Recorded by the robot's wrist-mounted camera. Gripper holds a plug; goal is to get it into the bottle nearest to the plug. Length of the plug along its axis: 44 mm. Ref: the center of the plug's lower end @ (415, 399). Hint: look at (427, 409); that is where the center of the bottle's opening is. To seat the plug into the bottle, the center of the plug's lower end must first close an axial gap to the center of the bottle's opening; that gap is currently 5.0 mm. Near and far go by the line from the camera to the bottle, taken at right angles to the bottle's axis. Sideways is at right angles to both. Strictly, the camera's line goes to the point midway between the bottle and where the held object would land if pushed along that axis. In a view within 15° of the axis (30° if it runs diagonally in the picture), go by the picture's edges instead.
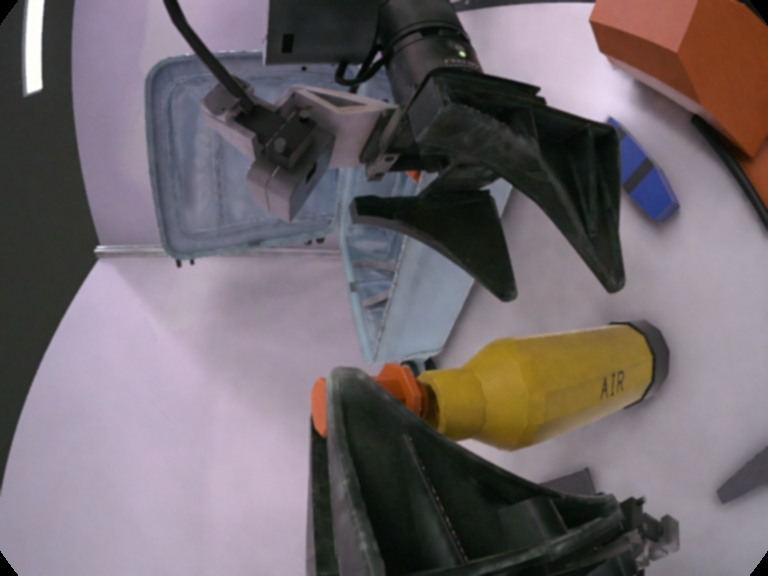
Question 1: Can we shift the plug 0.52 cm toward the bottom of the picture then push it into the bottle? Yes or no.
No. Swing the plug's back end 13° further from the camera, pivoting on its leading end. Then make that move, and guide it straight in.
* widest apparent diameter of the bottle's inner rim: 53 px
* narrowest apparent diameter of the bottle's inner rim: 22 px
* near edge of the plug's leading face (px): (429, 397)
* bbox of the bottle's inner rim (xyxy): [416, 383, 439, 436]
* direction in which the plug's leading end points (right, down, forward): [0.87, 0.09, 0.48]
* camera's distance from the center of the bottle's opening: 14.7 cm
